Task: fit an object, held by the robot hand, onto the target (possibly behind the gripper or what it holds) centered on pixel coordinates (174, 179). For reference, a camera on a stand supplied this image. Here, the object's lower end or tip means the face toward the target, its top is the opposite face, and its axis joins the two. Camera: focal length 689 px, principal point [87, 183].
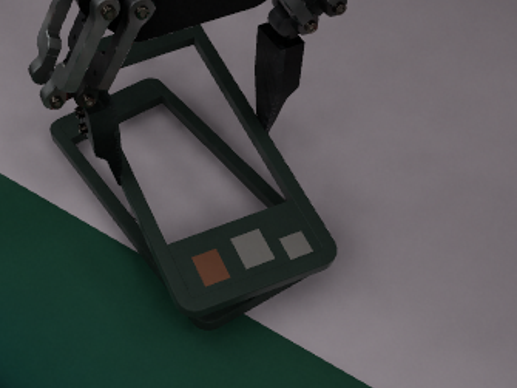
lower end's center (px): [187, 149]
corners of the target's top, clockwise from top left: [44, 123], [154, 72], [340, 250], [203, 328]
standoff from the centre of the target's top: 25.5 mm
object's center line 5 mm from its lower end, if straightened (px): [186, 142]
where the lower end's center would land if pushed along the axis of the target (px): [188, 183]
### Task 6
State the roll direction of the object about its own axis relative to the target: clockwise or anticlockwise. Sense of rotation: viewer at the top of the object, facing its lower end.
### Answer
clockwise
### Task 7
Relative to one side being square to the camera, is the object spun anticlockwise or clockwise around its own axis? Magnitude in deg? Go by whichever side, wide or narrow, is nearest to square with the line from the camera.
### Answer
anticlockwise, 28 deg
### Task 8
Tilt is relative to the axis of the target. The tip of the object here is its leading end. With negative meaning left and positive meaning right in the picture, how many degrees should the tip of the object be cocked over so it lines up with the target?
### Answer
4°
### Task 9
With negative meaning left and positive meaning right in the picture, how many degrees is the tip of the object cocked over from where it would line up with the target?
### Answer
-4°
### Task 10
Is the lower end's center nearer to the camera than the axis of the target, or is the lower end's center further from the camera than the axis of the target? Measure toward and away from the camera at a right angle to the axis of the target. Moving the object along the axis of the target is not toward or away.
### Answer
nearer
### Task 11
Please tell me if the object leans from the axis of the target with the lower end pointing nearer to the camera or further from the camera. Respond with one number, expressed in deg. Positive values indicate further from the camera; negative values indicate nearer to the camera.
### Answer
11
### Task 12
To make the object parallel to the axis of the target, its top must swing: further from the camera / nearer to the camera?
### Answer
further
